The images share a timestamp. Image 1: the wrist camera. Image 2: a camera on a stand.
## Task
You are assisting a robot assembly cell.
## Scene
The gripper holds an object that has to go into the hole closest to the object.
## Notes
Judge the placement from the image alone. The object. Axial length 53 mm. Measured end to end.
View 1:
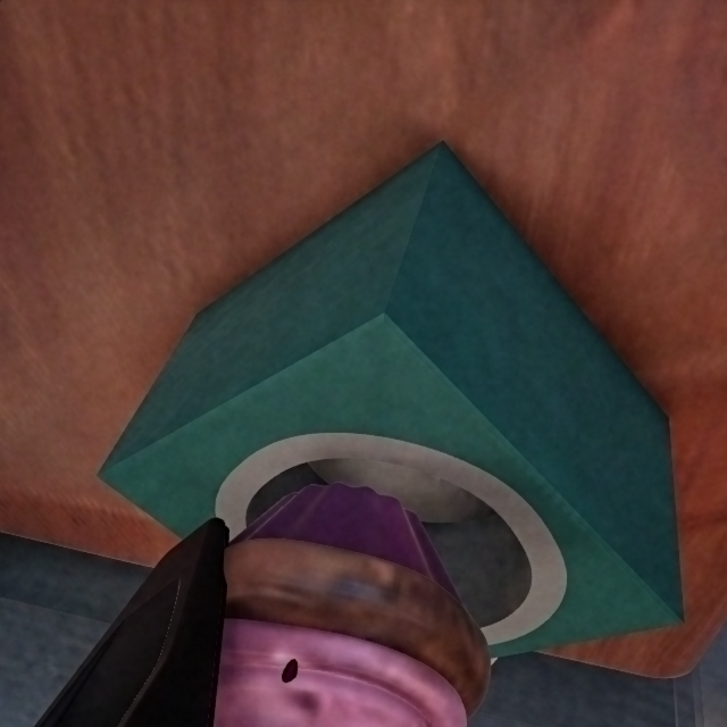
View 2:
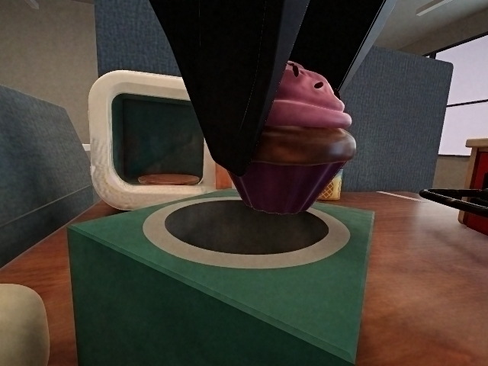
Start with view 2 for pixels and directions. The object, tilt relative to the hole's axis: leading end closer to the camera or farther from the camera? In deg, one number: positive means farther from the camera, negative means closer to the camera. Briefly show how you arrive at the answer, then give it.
If it were straight, the object would be seen about 76° from end-on
It's seen about 72° from end-on
Its tail end leans 76 - 72 = 4° closer to the camera, so its leading end points farther from the camera
=> +4
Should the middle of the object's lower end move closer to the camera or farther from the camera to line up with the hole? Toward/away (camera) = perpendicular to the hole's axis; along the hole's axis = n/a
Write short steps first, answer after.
View 2: leading end at [275, 203], hole at [246, 218]
View 1: leading end at [351, 524], hole at [385, 555]
Let g be the gap along the axis, d the offset away from view 2's camera, and s the offset to the right in view 2
s ≈ 10.9 mm
In view 2 it looks 6.5 mm out along the axis: 0.95 g + 0.31 d - 0.02 s = 6.5
In view 1 it looks -7.3 mm across the axis (right is positive): -0.97 d + 0.26 s = -7.3
Solving: g = 3.7 mm, d = 10.4 mm
=> closer
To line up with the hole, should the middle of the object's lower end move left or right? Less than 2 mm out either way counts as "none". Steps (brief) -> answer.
Leading end at [275, 203], hole at [246, 218]
Gap along the axis ≈ 3.7 mm
Pushed straight in, it lands at [275, 212]
Its miss has a component of 28.0 px right
Scale that way ≈ 2.57 px/mm
Offset = 28.0 / 2.57 = 10.9 mm
=> left
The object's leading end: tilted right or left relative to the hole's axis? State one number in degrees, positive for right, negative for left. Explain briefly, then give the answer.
Leading end at [275, 203]
50 mm back along its center line: [286, 70]
If it were straight, that would be at [284, 73]
The difference has a component of 1.3 px right
At about 2.76 px/mm, that's 1.3 / 2.76 = 0.5 mm
Its tail end leans asin(0.5 / 50) = 1° that way, so its leading end points left
=> -1
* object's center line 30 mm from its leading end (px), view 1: [319, 687]
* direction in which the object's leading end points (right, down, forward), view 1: [0.16, -0.69, 0.71]
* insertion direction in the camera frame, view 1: [0.23, -0.67, 0.71]
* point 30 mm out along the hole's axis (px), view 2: [250, 135]
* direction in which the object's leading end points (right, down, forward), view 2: [-0.05, 0.97, 0.24]
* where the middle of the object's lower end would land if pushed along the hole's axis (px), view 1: [356, 507]
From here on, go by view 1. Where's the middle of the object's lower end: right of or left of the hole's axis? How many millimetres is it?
left, 7.7 mm
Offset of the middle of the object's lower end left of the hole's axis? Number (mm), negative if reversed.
+7.7
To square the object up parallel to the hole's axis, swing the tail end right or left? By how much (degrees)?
left, 5 deg
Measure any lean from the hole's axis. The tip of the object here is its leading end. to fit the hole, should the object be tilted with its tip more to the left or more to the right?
right
